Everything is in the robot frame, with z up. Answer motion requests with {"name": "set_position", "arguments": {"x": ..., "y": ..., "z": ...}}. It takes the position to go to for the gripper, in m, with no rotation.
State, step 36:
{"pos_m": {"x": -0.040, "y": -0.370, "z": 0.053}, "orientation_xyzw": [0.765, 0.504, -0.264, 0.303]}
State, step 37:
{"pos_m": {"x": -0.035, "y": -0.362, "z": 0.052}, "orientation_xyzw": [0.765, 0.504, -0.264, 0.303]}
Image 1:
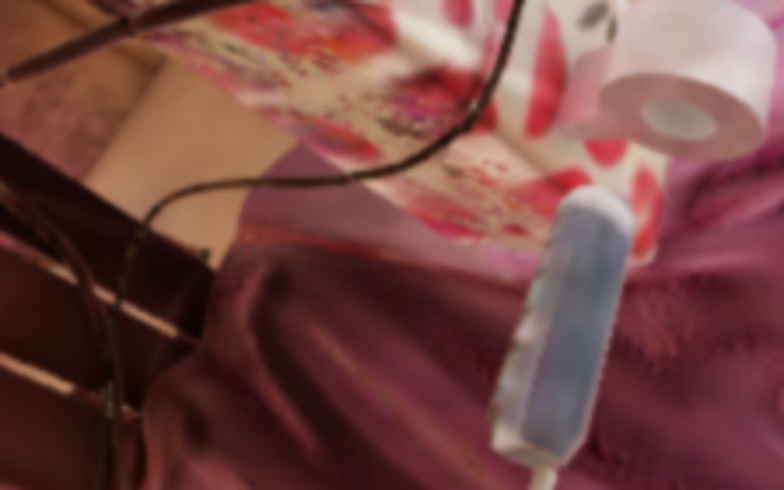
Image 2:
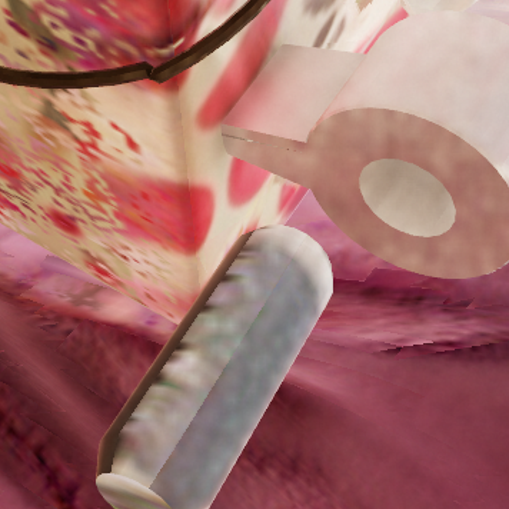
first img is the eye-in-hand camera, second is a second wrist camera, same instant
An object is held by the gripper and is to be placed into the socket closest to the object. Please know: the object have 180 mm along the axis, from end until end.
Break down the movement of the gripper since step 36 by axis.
{"x": 0.005, "y": 0.008, "z": -0.001}
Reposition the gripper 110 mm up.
{"name": "set_position", "arguments": {"x": -0.035, "y": -0.362, "z": 0.162}}
